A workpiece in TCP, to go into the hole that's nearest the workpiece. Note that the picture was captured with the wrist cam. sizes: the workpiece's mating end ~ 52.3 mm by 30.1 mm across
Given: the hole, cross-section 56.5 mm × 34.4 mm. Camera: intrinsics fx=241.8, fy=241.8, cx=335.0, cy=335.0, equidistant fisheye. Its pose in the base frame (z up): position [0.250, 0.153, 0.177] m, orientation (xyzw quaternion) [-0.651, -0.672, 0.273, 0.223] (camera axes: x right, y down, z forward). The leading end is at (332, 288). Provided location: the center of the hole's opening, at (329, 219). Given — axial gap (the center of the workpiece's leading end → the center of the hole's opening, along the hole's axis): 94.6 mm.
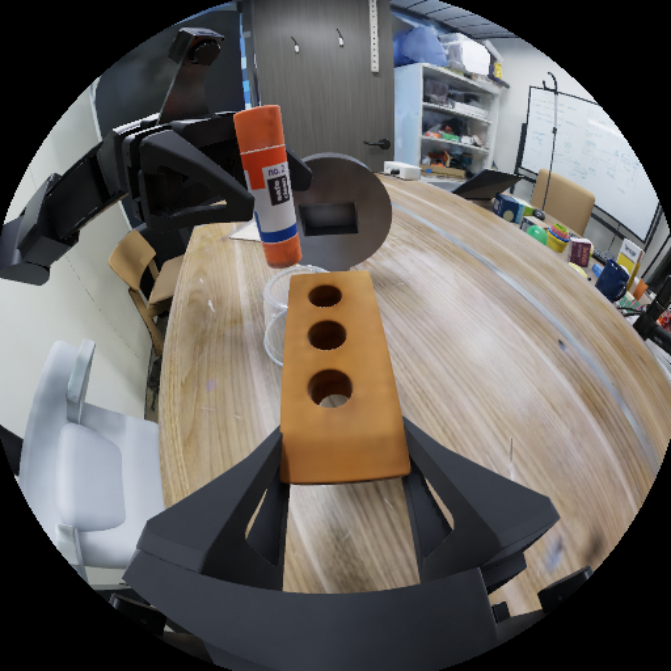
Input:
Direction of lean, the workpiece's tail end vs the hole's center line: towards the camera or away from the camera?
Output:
away
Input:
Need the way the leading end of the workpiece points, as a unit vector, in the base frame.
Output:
[-0.99, -0.10, 0.08]
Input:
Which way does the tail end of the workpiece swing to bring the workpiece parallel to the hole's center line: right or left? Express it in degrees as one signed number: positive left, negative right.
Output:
+1.1
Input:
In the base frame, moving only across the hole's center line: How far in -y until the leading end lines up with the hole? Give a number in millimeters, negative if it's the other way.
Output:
-0.4
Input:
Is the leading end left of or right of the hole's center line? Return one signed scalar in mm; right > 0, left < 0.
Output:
+0.1
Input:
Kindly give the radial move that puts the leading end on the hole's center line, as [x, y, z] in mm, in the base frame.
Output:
[0.0, 0.4, 13.2]
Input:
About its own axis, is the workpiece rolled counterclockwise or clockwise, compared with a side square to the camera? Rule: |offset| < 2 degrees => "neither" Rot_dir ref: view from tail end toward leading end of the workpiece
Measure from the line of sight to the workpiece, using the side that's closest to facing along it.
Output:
neither
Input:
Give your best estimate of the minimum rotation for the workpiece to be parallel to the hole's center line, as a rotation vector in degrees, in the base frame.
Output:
[0, -4, -1]
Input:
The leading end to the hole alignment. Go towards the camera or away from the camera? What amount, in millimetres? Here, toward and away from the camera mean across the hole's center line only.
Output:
13.2 mm towards
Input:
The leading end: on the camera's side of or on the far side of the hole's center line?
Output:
far side
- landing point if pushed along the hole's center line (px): (329, 231)
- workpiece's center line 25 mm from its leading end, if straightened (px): (333, 314)
